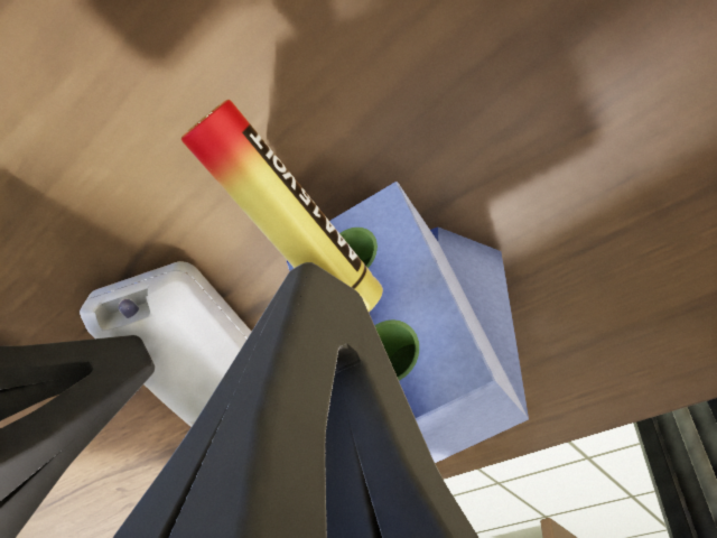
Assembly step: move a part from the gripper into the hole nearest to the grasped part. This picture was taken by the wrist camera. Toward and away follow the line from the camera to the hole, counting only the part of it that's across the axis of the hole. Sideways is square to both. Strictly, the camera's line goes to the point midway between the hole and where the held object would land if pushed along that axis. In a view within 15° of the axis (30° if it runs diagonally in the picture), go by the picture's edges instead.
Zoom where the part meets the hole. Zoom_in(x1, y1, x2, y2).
zoom_in(180, 110, 500, 430)
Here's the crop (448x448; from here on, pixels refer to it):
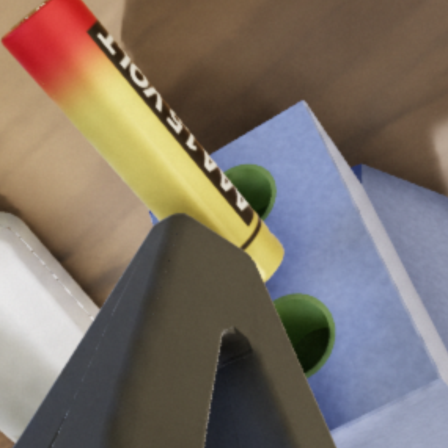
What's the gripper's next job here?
Tilt the part's rear end 7.9° toward the bottom of the picture and 28.6° nearer to the camera, pivoting on its leading end. Shift the part 0.0036 m toward the bottom of the picture and 0.0054 m nearer to the camera. Then push it straight in.
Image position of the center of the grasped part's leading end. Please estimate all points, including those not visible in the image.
(258, 275)
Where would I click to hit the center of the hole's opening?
(291, 337)
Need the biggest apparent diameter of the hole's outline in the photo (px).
82
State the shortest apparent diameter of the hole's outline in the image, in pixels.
71
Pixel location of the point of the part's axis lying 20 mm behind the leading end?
(166, 167)
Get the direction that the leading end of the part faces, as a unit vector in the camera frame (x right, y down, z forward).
[0.59, 0.71, 0.39]
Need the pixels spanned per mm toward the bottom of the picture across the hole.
7.1
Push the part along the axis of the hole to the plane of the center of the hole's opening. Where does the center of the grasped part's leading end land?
(282, 296)
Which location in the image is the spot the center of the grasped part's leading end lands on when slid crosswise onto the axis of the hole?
(266, 317)
